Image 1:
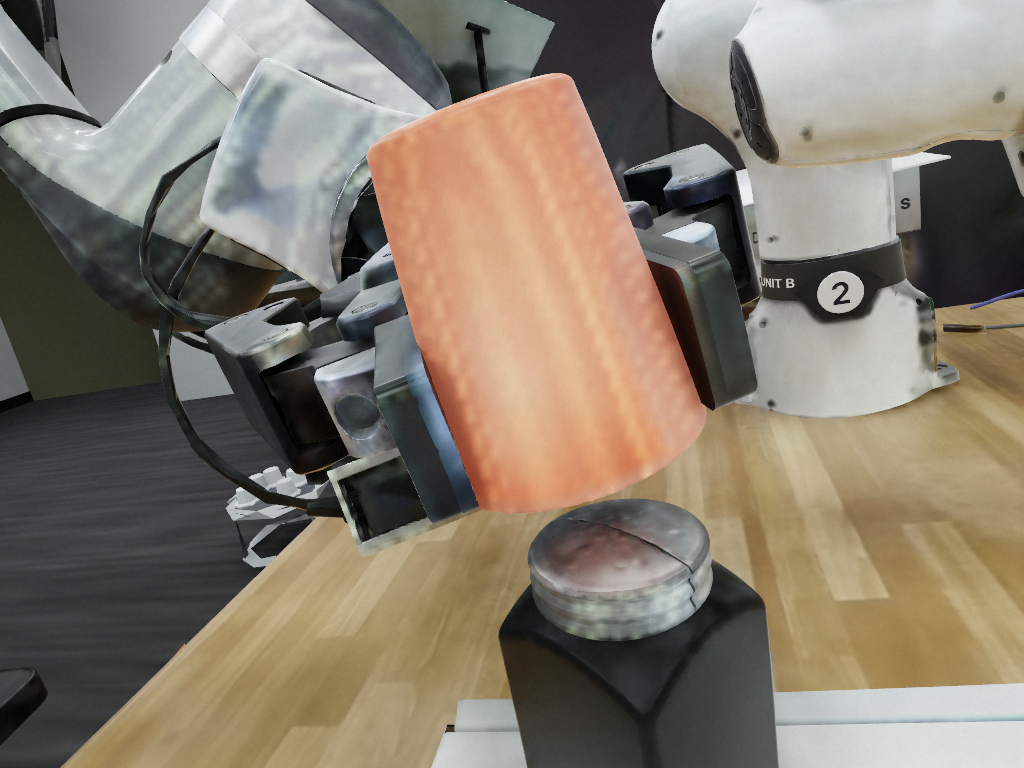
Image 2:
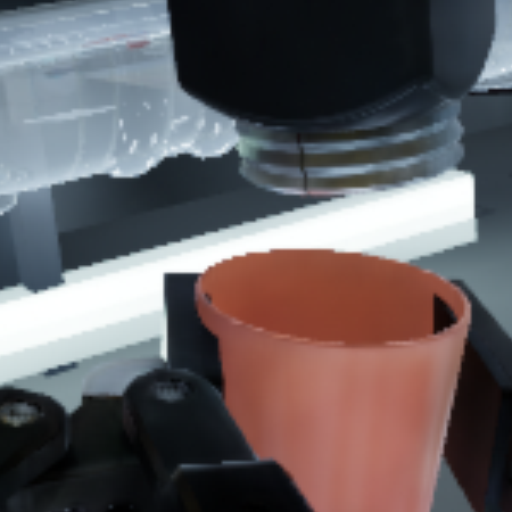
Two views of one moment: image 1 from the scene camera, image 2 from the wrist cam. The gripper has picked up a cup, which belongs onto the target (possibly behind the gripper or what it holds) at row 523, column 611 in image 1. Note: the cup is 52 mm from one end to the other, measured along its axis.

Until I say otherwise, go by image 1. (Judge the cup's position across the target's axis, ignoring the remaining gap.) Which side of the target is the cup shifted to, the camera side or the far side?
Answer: The camera side, 4.8 mm.
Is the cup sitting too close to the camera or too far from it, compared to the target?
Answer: Too close
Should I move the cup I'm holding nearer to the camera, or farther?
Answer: I should move it farther.
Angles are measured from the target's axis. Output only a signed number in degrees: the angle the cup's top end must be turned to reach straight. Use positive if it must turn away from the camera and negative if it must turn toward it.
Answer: 2.1
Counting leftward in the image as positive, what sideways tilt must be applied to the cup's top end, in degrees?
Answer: -7.8°
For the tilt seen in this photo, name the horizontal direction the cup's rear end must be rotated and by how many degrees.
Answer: Right, 7.8°
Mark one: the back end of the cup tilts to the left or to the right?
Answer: left
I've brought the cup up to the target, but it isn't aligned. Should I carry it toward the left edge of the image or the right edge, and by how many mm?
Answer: The right edge, 3.2 mm
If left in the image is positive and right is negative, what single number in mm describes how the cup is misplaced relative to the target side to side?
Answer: +3.2 mm
